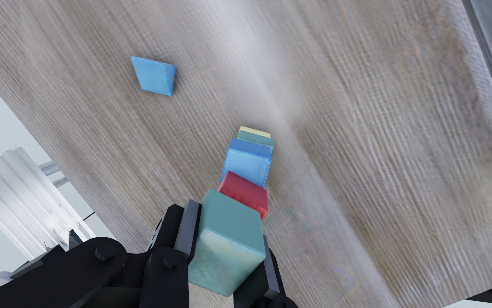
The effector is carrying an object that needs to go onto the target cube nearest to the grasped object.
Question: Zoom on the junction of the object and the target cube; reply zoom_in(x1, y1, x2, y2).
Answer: zoom_in(130, 138, 300, 308)
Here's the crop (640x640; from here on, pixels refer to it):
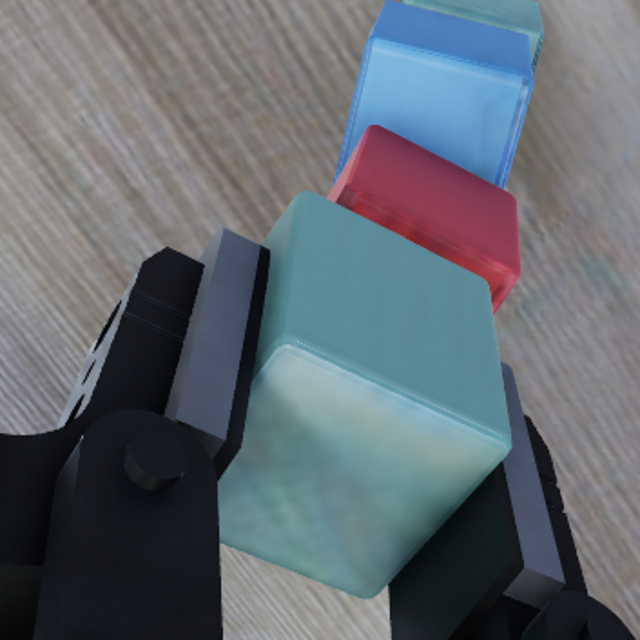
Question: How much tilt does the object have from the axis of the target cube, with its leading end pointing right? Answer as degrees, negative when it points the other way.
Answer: -7
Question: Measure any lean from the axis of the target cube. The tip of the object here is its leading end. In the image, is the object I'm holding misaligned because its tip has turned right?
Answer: No
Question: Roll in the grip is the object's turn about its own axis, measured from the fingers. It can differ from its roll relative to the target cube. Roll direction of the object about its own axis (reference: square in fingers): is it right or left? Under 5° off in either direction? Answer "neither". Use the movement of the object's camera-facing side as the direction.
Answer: neither
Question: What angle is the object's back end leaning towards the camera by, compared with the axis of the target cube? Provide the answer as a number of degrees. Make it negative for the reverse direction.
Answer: -9
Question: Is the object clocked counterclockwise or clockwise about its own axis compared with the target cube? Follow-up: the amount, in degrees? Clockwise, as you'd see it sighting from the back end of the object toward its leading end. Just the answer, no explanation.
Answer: Clockwise, 5°
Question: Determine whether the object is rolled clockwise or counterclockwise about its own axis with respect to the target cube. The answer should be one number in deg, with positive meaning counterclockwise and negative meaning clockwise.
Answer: -5
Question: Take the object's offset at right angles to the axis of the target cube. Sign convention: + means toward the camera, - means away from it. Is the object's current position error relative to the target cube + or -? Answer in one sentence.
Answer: The error is +.
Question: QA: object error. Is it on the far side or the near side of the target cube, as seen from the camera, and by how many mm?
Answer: Near side, 5 mm
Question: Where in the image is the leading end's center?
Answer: [341, 310]
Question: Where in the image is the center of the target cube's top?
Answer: [390, 308]
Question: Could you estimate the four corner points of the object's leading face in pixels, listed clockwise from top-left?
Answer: [303, 179], [494, 279], [373, 424], [191, 340]
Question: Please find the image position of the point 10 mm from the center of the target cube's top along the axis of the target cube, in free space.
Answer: [382, 344]
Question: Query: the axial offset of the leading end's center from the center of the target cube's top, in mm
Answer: 13 mm
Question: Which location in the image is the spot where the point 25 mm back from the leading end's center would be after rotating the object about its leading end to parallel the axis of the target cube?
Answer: [307, 424]
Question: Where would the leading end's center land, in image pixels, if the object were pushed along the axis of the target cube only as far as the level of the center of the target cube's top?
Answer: [353, 266]
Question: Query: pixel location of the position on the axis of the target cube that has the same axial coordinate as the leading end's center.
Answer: [380, 355]
